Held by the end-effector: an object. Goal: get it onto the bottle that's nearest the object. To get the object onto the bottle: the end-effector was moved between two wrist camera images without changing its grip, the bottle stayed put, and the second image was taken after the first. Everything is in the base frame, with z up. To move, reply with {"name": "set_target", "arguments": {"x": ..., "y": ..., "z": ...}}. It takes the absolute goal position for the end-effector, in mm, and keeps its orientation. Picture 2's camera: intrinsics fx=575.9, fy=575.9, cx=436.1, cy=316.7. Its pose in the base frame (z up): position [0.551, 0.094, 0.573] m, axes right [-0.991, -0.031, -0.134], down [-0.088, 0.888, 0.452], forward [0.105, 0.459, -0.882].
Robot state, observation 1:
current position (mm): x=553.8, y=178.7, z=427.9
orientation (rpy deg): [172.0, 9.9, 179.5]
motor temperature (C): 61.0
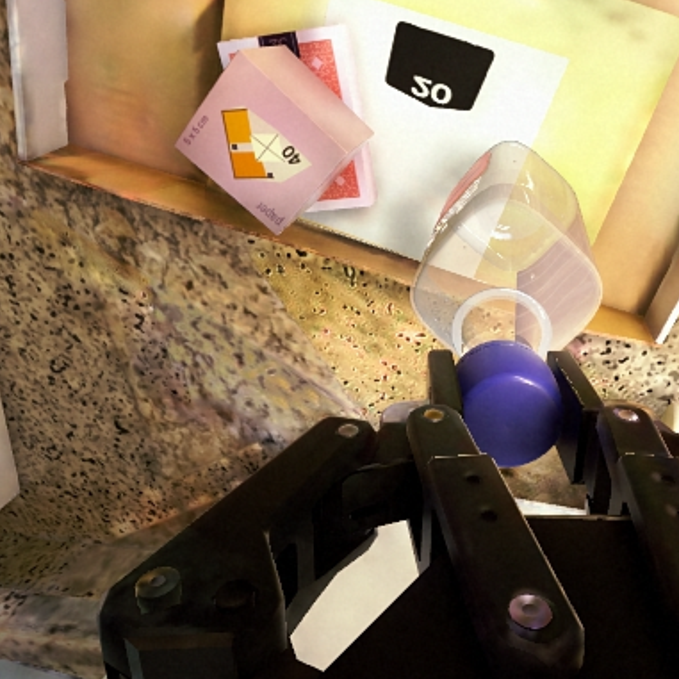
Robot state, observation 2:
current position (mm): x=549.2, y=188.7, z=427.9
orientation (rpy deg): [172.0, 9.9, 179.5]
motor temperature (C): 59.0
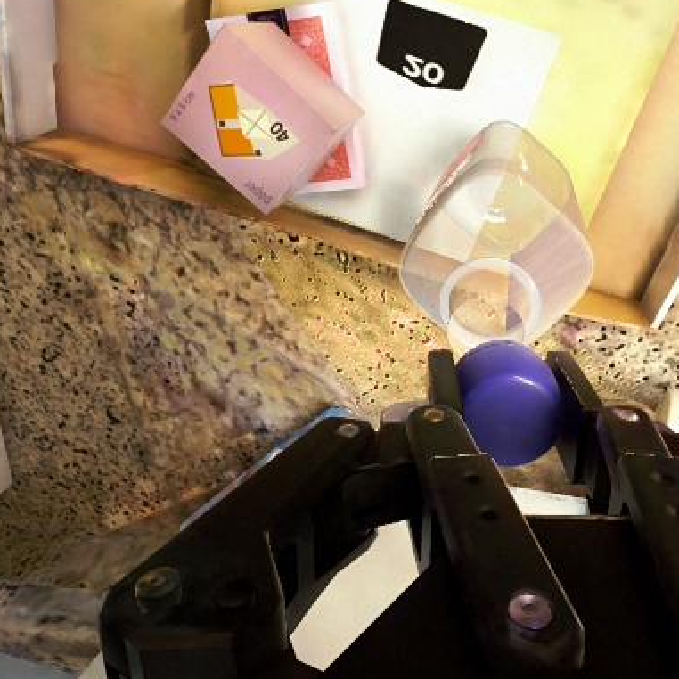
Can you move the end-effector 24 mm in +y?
{"name": "set_target", "arguments": {"x": 549.2, "y": 212.7, "z": 427.9}}
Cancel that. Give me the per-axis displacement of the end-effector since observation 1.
x=-4.6, y=10.0, z=0.0
